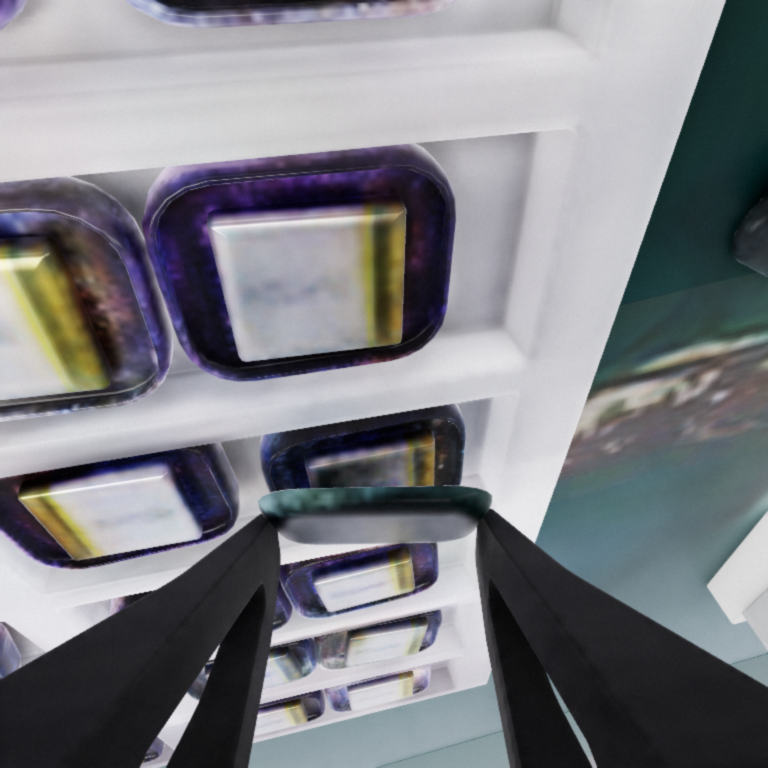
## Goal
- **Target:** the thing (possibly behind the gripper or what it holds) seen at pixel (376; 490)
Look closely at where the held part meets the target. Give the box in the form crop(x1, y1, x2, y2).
crop(230, 330, 560, 660)
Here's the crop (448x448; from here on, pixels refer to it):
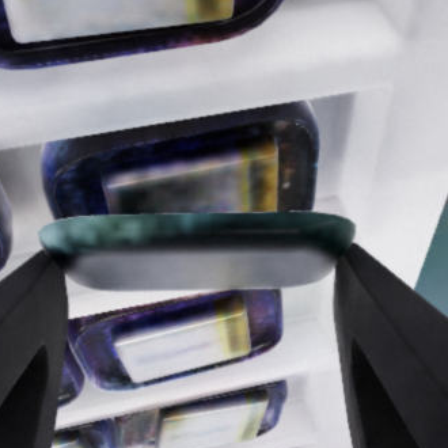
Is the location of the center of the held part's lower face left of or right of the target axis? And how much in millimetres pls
left, 1.1 mm
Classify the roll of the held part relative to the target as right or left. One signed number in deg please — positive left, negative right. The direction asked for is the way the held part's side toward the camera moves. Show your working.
Across its leading end, its midline runs from (52, 249) to (345, 243)
Matched to the target, that would run from (52, 249) to (345, 243)
So it's rolled about 0°
So: 0
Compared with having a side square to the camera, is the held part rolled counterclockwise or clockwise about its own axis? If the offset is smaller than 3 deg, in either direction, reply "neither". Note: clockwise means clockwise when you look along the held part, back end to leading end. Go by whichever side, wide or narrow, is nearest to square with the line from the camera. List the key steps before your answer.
Across its leading end, its midline runs from (52, 249) to (345, 243)
Square to the camera, that would run from (51, 249) to (345, 244)
So it's rolled about 1° counterclockwise
So: neither
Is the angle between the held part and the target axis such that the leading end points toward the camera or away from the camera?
toward
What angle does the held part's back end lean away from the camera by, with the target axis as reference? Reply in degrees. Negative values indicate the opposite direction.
18
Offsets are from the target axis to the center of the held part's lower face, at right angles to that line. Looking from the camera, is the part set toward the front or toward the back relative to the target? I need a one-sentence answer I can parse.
It is set toward the front.
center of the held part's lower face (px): (198, 246)
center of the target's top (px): (198, 217)
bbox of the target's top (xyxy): [102, 151, 281, 275]
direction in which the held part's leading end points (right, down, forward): [-0.02, -0.89, 0.45]
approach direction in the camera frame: [-0.21, -0.68, 0.70]
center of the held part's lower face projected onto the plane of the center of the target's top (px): (187, 198)
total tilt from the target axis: 22 deg
